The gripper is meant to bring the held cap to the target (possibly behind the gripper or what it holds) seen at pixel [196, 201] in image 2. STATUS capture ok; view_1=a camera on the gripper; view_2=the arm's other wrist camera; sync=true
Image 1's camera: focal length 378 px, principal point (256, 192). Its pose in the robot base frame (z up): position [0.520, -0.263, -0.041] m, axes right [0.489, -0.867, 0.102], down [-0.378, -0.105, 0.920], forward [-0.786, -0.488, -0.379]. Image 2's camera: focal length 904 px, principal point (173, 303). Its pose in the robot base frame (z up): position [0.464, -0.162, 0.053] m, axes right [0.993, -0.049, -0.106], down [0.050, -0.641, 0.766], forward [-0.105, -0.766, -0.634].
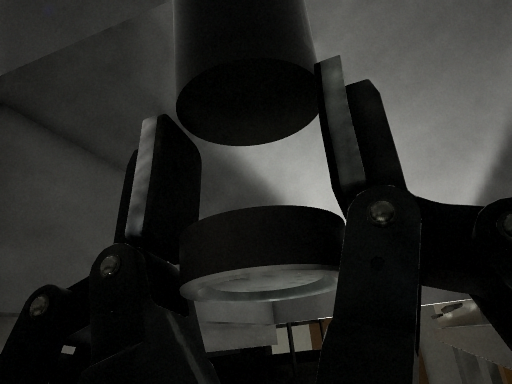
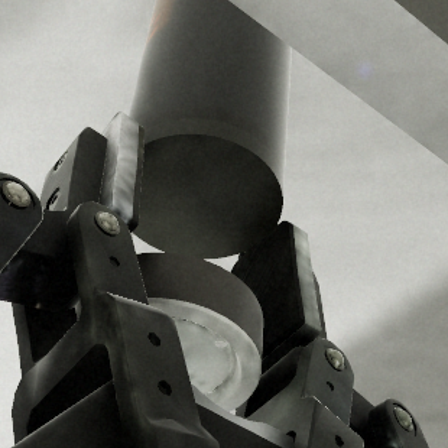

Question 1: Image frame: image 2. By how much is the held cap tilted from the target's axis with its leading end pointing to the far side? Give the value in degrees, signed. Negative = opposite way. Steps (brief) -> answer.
Leading end at (167, 319)
10 mm back along its center line: (163, 356)
If it were straight, that would be at (162, 357)
The difference has a component of 1.0 px to the near side
At about 2.87 px/mm, that's 1.0 / 2.87 = 0.3 mm
Its tail end leans asin(0.3 / 10) = 2° that way, so its leading end points to the far side
So: 2
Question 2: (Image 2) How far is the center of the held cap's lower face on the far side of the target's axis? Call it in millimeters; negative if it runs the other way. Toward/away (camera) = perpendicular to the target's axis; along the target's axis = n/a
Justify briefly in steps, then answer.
Image 2: leading end at (167, 319), target at (196, 201)
Image 1: leading end at (262, 236), target at (250, 109)
Let g be the gap along the axis, d the offset away from image 2's camera, and s the offset to the right in image 2
s ≈ -2.9 mm
In image 2 it looks 25.5 mm out along the axis: 0.7 g + 0.72 d + 0.01 s = 25.5
In image 1 it looks -0.7 mm across the axis (right is positive): 0.77 d + 0.64 s = -0.7
Solving: g = 34.9 mm, d = 1.5 mm
So: 1.5
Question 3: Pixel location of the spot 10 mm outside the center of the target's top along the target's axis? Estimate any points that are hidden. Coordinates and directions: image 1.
(254, 141)
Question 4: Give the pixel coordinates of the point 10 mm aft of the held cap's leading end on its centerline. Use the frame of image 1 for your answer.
(266, 276)
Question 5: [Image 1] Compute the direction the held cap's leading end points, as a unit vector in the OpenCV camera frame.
[-0.08, -0.91, 0.41]
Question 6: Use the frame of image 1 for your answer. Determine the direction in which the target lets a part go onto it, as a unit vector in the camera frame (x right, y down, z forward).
[-0.10, -0.92, 0.38]
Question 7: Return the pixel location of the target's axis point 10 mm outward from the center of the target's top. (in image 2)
(193, 231)
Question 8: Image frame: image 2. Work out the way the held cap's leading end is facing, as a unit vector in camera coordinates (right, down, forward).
[0.09, -0.75, 0.66]
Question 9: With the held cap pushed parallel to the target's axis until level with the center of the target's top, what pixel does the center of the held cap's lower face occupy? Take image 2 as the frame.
(184, 204)
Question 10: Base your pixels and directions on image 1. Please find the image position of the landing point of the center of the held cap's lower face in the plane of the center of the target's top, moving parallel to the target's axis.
(249, 116)
